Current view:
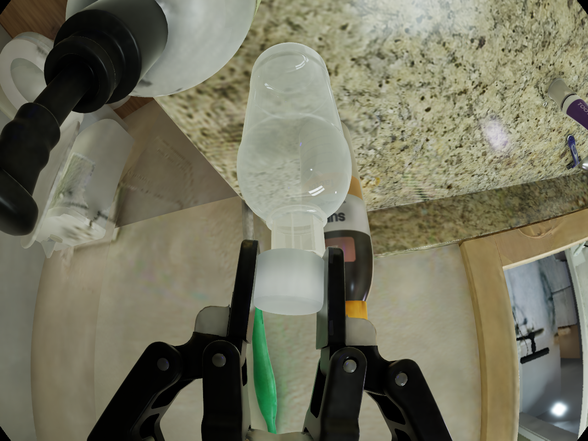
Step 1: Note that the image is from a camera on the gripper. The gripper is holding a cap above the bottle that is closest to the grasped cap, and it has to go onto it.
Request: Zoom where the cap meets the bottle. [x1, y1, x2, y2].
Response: [230, 200, 360, 330]
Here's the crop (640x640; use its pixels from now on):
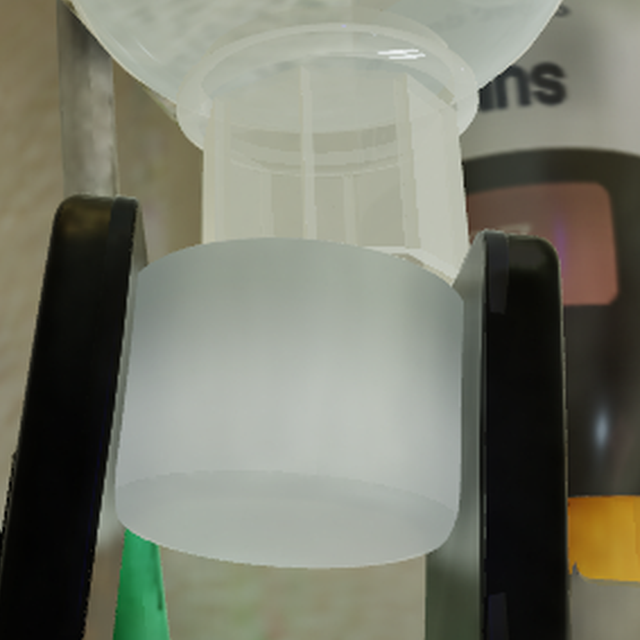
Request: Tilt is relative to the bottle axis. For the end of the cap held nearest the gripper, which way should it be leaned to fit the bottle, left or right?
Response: right
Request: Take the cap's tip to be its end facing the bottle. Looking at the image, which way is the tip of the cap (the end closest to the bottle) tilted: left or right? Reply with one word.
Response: right
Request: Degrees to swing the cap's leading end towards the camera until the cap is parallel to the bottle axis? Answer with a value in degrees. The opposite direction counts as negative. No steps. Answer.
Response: 6
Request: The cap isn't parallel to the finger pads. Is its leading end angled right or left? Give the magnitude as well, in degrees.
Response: 0°
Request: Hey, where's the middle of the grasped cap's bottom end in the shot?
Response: [296, 315]
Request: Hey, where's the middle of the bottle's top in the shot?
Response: [335, 292]
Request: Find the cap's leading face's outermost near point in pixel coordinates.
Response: [292, 235]
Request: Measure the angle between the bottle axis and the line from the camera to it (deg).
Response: 71°
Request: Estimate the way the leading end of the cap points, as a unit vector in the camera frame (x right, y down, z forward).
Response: [0.05, -0.83, 0.56]
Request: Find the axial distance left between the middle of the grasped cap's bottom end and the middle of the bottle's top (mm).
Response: 2.6 mm
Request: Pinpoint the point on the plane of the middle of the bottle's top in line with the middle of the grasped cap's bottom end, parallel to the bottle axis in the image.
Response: [295, 286]
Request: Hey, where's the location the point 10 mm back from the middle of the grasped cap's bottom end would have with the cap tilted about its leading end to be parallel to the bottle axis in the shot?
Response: [299, 430]
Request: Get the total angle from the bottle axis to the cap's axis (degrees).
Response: 8°
